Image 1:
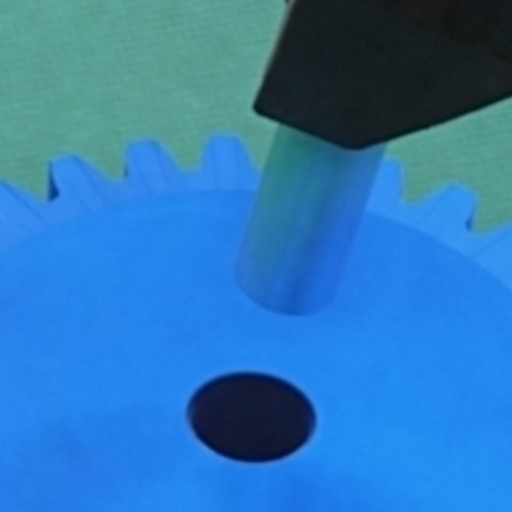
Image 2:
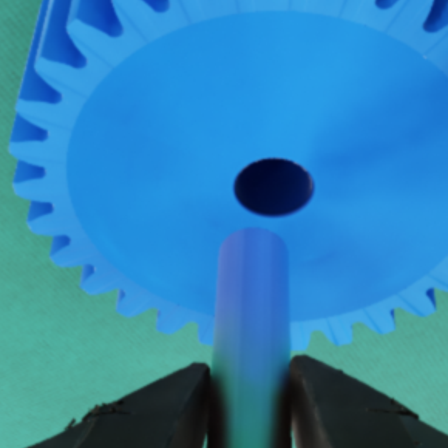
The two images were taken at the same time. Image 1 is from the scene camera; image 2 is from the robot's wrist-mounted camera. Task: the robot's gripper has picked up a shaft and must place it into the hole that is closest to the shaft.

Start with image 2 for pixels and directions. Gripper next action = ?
Tilt the shaft's rear end 9° to the far side, pivoting on its leading end. Move the shaft 3.4 mm right and 1.8 mm to the far side. Then guide it straight in.
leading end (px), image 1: (284, 278)
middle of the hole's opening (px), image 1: (251, 416)
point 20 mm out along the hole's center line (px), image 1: (264, 287)
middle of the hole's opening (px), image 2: (273, 188)
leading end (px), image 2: (253, 254)
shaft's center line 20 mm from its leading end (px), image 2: (251, 330)
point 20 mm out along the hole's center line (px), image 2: (273, 267)
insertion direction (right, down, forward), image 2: [0.03, -0.75, 0.66]
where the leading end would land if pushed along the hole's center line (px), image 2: (255, 181)
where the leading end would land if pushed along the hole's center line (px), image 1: (272, 398)
